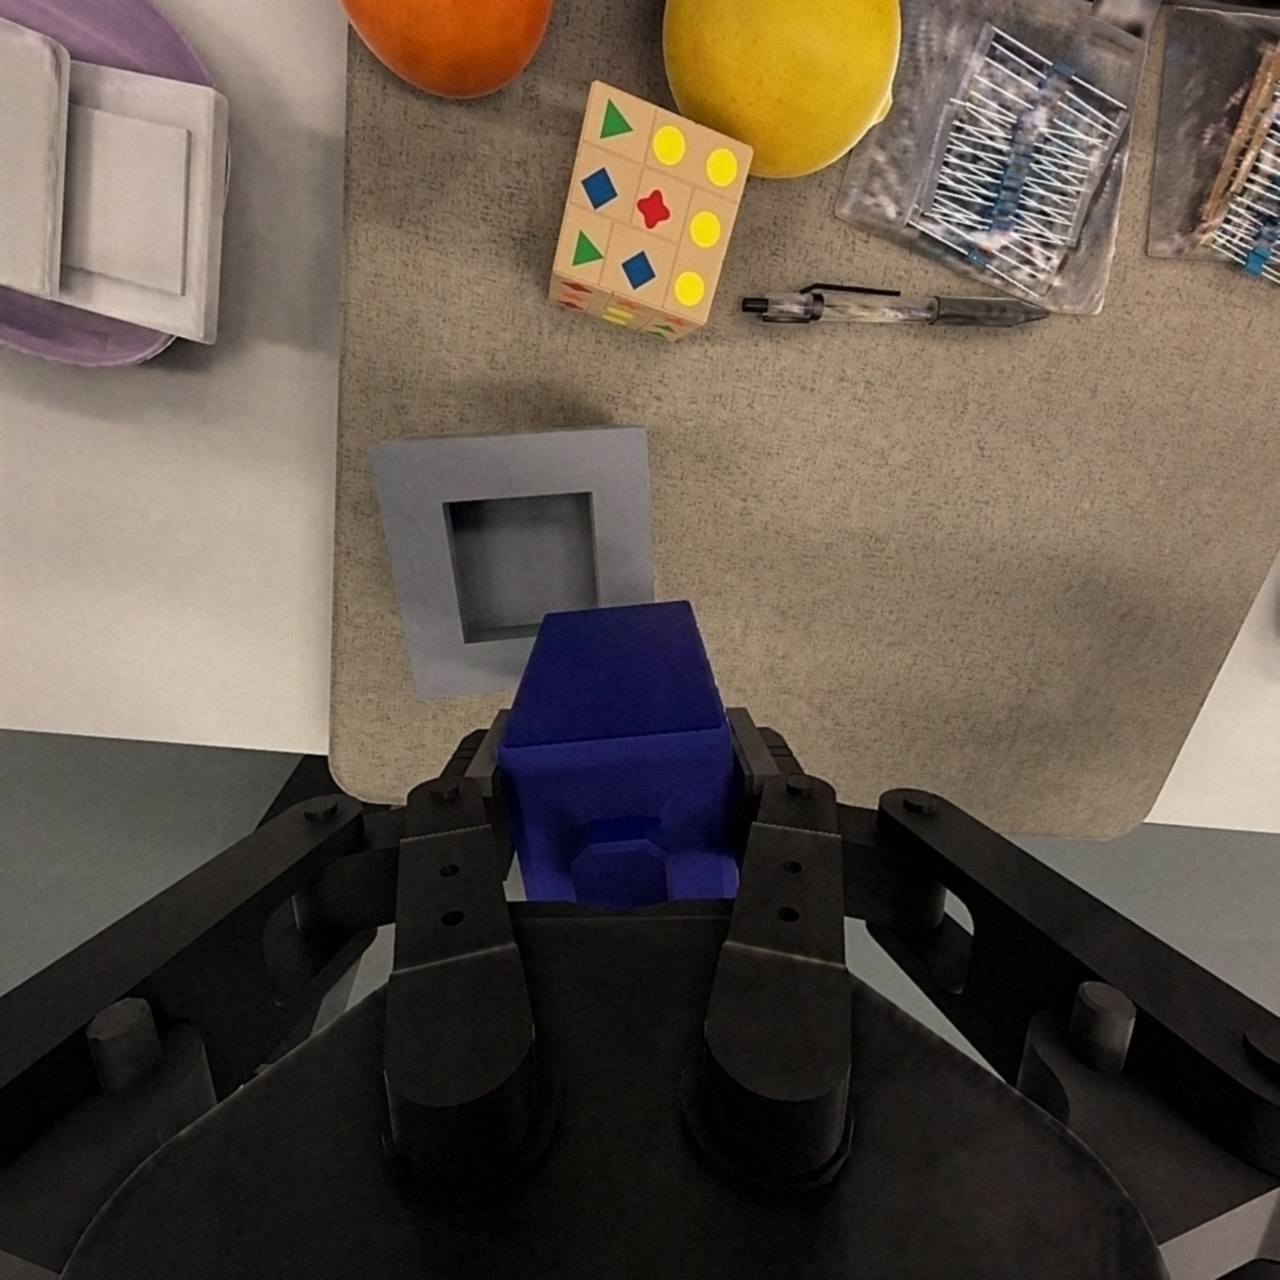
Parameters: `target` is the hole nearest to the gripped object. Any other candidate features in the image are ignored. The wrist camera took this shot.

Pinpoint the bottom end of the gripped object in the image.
[624, 672]
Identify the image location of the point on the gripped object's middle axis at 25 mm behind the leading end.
[624, 710]
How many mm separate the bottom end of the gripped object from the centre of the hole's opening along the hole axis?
Unclear from nearly end-on: roughly 28 to 51 mm. A look from the side would help.
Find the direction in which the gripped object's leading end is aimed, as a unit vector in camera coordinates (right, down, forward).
[-0.02, -0.36, 0.93]
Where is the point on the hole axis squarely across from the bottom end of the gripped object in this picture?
[526, 596]
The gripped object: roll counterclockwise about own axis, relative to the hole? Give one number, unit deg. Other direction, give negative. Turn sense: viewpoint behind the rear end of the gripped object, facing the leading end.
2
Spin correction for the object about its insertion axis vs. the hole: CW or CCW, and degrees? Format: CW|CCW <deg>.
CW 2
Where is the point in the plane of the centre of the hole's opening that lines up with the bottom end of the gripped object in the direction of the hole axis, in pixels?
[610, 636]
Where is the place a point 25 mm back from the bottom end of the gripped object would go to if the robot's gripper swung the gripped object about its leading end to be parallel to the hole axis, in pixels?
[637, 707]
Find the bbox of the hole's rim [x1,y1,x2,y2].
[440, 490, 603, 644]
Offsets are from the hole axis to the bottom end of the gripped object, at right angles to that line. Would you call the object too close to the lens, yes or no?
No
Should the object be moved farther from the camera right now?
No
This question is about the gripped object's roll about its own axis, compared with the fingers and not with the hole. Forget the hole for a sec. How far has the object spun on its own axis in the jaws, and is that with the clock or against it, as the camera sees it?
6 degrees against the clock
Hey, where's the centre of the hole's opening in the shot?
[526, 569]
